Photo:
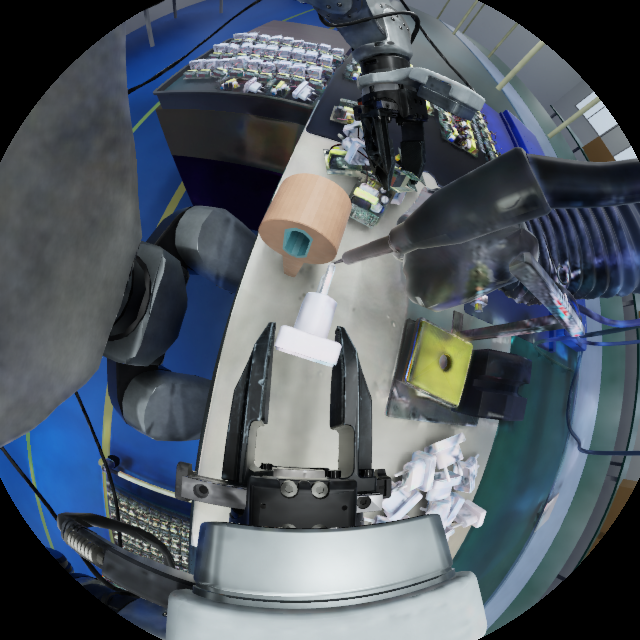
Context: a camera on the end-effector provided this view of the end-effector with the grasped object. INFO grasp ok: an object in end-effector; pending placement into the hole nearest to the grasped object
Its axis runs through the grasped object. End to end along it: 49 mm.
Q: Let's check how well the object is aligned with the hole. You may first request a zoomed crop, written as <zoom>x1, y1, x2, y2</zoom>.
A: <zoom>200, 150, 440, 390</zoom>
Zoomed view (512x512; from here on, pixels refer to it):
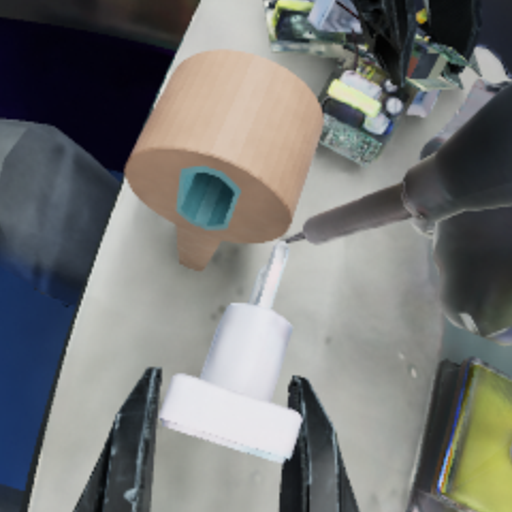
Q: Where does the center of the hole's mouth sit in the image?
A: x=205, y=201
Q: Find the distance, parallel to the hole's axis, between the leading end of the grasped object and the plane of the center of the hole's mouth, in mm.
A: 24.2 mm
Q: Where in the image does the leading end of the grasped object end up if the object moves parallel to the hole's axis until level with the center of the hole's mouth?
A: x=300, y=178
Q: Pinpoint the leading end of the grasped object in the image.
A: x=274, y=255
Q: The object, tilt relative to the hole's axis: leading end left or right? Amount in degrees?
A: left, 0.3 degrees
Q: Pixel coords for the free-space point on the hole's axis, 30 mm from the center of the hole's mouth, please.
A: x=173, y=283
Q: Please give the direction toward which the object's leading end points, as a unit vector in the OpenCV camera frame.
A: [0.30, -0.94, 0.17]
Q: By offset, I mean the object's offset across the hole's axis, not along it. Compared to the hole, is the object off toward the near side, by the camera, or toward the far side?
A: Toward the near side, 33.1 mm.
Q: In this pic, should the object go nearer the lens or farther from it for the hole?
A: Farther
